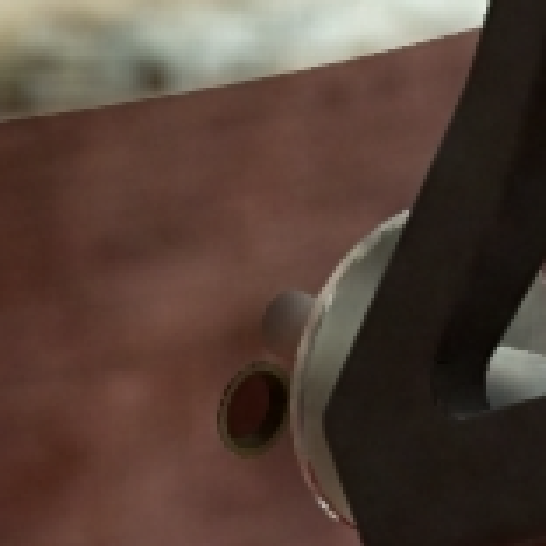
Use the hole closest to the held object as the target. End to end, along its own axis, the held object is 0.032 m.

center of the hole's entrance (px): (257, 410)
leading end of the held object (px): (286, 323)
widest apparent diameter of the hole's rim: 78 px
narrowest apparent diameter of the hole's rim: 54 px
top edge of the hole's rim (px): (271, 373)
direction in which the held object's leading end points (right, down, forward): [-0.60, -0.25, 0.76]
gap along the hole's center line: 1.0 mm
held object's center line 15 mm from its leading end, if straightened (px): (415, 370)
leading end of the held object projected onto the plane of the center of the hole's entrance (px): (277, 319)
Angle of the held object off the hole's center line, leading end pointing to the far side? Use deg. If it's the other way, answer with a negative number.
1
